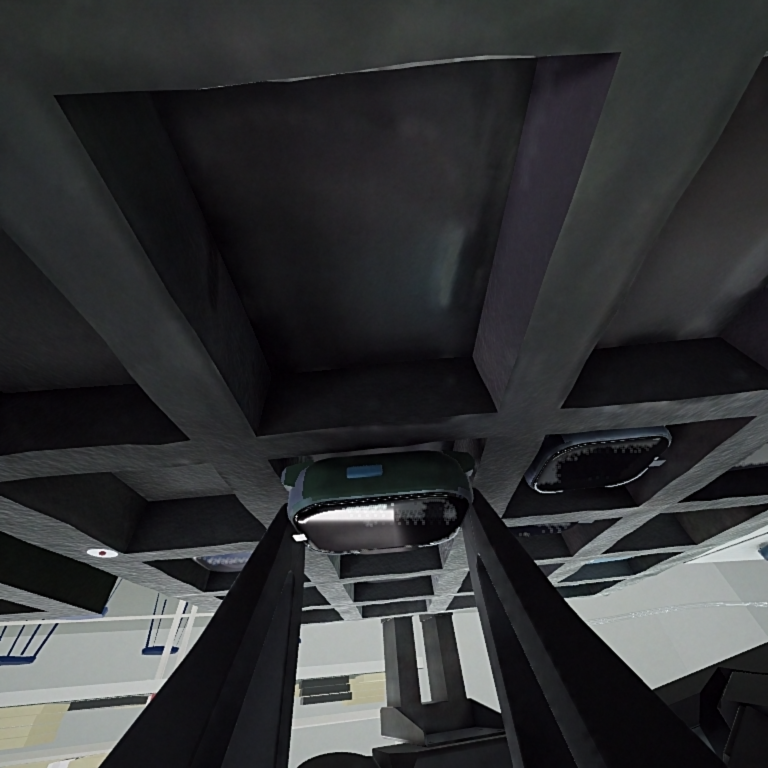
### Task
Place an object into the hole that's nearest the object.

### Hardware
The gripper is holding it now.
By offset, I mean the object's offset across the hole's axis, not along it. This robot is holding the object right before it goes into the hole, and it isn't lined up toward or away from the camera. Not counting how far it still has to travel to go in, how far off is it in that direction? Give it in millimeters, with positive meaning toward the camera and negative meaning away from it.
+16.0 mm
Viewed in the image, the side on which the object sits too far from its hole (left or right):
Left
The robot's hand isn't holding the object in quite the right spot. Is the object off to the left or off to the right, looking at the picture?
It's off to the left.
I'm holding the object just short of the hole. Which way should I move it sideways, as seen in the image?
Right.
